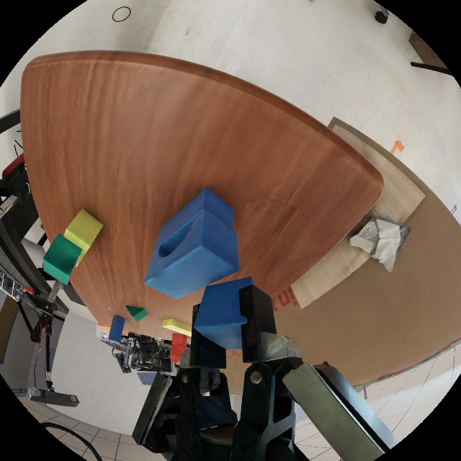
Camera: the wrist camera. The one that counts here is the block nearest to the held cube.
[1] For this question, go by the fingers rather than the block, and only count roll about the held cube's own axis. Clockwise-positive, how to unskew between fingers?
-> -12°
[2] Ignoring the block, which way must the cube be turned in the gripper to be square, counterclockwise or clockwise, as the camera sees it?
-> It must be turned counterclockwise in the gripper.
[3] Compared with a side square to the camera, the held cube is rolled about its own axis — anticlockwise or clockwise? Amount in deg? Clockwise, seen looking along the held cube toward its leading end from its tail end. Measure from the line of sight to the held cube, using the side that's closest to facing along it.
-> anticlockwise, 28°
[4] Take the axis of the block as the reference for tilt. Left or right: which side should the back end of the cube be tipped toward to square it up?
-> Right
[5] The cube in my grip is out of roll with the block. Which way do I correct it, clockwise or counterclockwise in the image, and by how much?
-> Counterclockwise, by 15°.
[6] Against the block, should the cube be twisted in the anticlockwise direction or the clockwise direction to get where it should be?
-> anticlockwise
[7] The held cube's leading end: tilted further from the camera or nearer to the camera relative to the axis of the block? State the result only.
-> further
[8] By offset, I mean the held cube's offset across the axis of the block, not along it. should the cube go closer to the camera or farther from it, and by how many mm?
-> closer to the camera, 6 mm
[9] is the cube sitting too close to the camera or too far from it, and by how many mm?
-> too far from the camera, 6 mm
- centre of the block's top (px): [185, 279]
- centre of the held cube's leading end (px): [237, 296]
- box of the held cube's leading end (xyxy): [205, 275, 267, 312]
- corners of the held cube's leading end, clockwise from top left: [205, 285], [251, 275], [267, 305], [227, 312]
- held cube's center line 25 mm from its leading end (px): [232, 332]
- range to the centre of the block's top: 11.5 cm
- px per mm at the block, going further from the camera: 0.9
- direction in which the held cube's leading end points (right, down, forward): [0.13, -0.53, 0.84]
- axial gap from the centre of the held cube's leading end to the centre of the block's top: 8 mm
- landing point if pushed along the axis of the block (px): [237, 286]
